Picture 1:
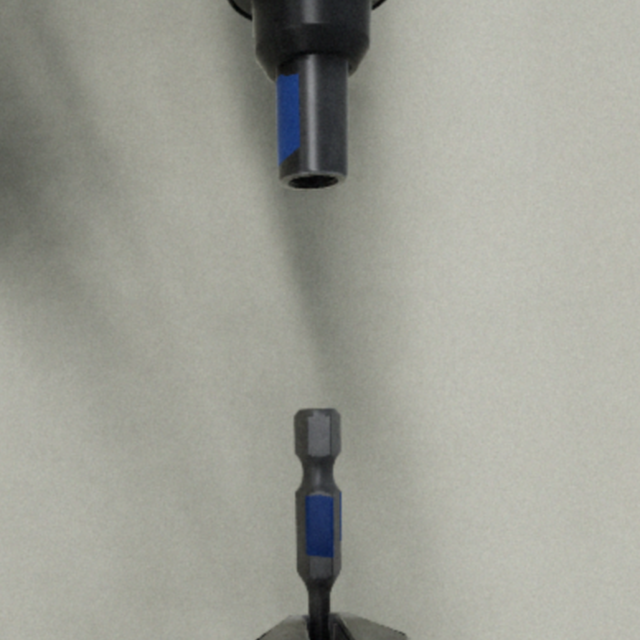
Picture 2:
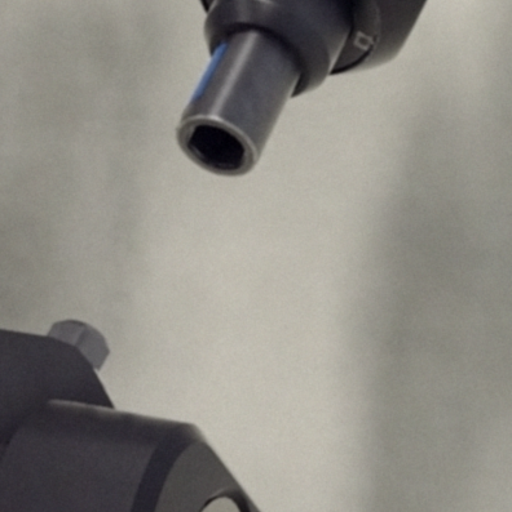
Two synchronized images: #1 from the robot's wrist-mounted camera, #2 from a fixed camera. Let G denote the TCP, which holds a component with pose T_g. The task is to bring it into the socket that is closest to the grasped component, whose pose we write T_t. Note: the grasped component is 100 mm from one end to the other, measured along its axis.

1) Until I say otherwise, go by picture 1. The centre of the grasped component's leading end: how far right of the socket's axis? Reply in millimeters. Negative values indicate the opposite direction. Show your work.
Leading end at (317, 408), socket at (313, 182)
Gap along the axis ≈ 32.5 mm
Pushed straight in, it lands at (315, 171)
Its miss has a component of 2.2 px right
Scale that way ≈ 7.0 px/mm
Offset = 2.2 / 7.0 = 0.3 mm
Answer: 0.3

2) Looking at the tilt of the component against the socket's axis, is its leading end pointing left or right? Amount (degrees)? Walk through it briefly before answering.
Leading end at (317, 408)
30 mm back along its center line: (319, 598)
If it were straight, that would be at (318, 594)
The difference has a component of 0.4 px right
At about 6.19 px/mm, that's 0.4 / 6.19 = 0.1 mm
Its tail end leans asin(0.1 / 30) = 0° that way
Answer: 0°

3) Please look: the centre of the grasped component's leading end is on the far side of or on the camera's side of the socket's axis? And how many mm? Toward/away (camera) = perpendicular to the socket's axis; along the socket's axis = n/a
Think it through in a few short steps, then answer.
Picture 1: leading end at (317, 408), socket at (313, 182)
Picture 2: leading end at (83, 336), socket at (216, 147)
Let g be the gap along the axis, d the offset away from picture 1's camera, and s the offset to the right in picture 1
s ≈ 0.3 mm
In picture 1 it looks 30.2 mm out along the axis: 0.97 g + 0.23 d = 30.2
In picture 2 it looks -3.3 mm across the axis (right is positive): 0.59 d + 0.81 s = -3.3
Solving: g = 32.6 mm, d = -6.0 mm
Answer: camera's side, 6.0 mm

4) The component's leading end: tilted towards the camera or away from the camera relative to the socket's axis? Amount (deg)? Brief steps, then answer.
If it were straight, the component would be seen about 94° from end-on
It's seen about 91° from end-on
Its tail end leans 94 - 91 = 3° towards the camera, so its leading end points away from the camera
Answer: away, 3°
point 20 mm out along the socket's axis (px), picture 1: (314, 323)
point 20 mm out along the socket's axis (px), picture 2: (148, 280)
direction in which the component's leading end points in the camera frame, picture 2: [0.34, -0.67, 0.67]
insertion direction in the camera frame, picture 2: [0.32, -0.71, 0.63]
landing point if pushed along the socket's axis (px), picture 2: (201, 110)
